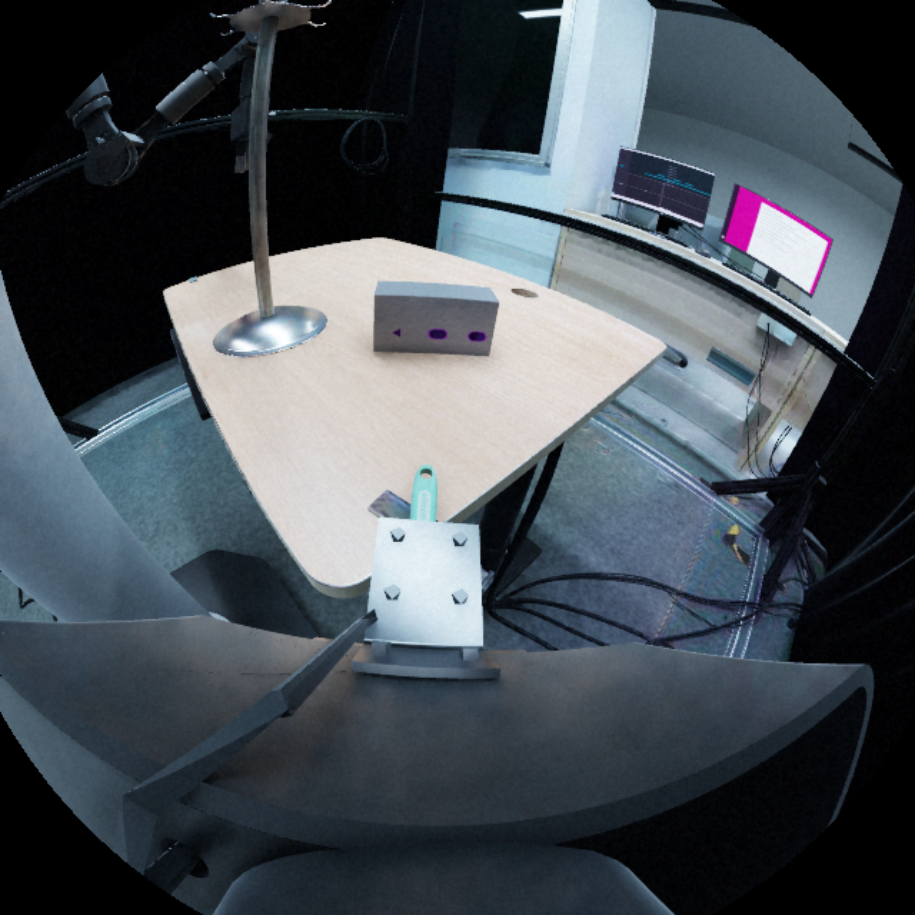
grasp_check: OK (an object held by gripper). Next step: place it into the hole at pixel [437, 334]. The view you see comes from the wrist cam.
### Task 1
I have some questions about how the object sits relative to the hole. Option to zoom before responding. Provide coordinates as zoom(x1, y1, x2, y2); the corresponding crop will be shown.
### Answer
zoom(290, 260, 570, 540)
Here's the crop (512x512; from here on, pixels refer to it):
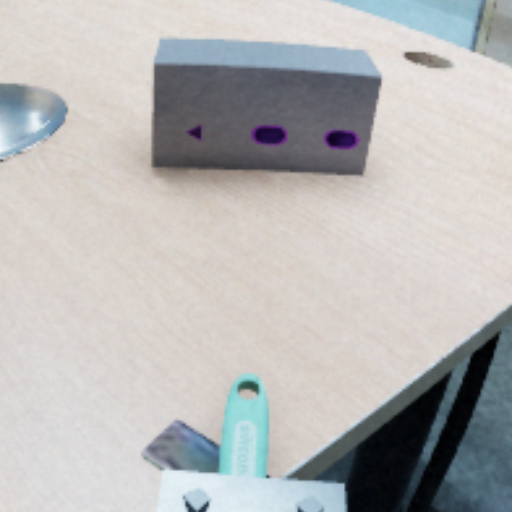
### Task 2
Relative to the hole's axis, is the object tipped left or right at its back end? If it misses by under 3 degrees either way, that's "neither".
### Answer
left
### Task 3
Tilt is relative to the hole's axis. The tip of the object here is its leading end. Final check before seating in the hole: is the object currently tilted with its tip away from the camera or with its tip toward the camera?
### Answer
It is tilted with its tip 8° toward the camera.
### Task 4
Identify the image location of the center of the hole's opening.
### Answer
(269, 135)
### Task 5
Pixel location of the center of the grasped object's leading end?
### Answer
(249, 375)
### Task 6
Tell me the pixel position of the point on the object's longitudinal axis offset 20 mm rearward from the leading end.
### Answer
(245, 425)
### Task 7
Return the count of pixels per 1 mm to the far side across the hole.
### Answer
1.6
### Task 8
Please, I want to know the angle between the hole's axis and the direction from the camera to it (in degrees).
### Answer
25 degrees
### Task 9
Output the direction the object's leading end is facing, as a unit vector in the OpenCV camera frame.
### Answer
[0.01, -0.79, 0.61]
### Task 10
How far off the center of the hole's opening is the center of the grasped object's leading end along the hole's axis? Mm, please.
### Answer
Can't tell exactly at this size: probably 148 to 186 mm. A closer look would help.
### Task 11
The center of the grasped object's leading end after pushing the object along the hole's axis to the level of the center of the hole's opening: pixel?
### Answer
(234, 142)
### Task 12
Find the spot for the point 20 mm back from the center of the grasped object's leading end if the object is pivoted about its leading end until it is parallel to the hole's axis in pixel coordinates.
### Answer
(253, 420)
